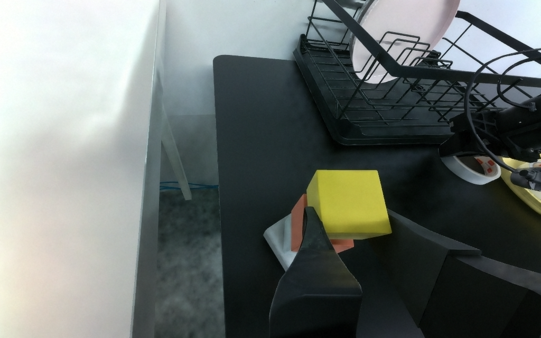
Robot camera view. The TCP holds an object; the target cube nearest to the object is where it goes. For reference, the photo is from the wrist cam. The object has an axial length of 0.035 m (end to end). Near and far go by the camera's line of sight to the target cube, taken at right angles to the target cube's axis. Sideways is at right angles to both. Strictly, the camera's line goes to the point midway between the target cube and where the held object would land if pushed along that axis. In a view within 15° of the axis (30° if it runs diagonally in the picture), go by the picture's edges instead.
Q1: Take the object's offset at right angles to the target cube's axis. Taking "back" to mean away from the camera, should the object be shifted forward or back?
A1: forward
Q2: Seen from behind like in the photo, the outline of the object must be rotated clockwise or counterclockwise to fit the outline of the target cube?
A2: clockwise
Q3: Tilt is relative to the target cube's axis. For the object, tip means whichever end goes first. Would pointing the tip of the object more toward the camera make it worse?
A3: No
